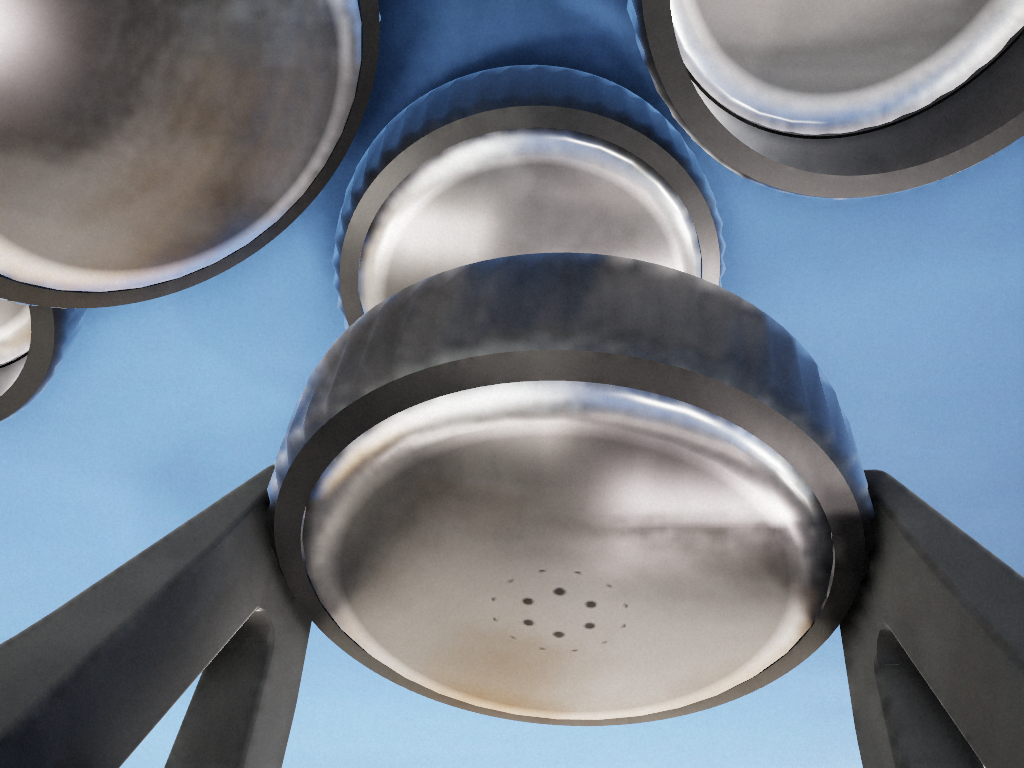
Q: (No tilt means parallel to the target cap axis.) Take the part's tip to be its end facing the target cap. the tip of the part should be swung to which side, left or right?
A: left
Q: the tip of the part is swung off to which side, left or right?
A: right
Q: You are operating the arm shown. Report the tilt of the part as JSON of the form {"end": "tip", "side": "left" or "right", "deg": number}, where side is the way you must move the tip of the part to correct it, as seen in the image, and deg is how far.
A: {"end": "tip", "side": "left", "deg": 6}
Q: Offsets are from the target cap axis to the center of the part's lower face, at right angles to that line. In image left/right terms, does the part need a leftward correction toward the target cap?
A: Yes
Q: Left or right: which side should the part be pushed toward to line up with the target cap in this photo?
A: left
